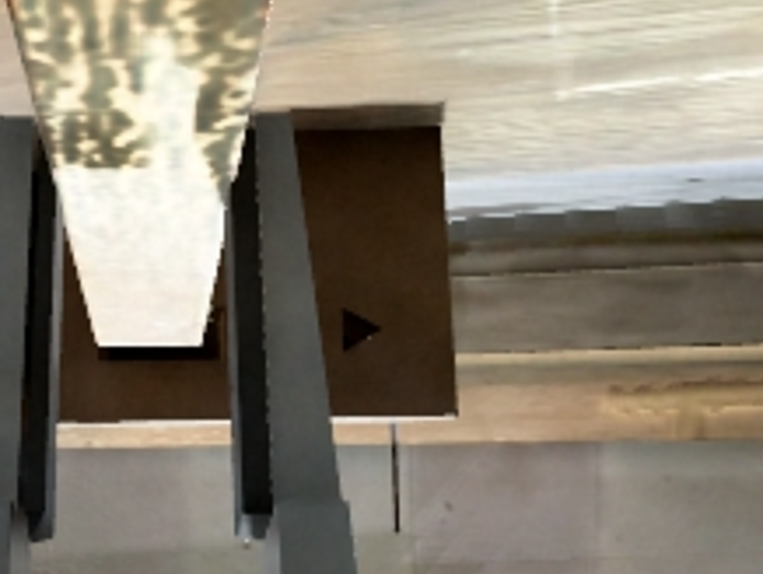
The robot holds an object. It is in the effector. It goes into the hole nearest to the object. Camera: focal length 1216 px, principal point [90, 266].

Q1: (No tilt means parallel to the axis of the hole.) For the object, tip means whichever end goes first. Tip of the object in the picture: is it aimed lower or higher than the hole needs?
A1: lower
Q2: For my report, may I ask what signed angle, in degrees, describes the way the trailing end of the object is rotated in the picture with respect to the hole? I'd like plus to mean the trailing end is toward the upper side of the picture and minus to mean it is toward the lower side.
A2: +6°
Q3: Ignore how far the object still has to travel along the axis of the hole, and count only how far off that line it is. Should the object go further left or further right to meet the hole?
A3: right
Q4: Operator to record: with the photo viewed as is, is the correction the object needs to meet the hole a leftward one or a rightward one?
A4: Rightward
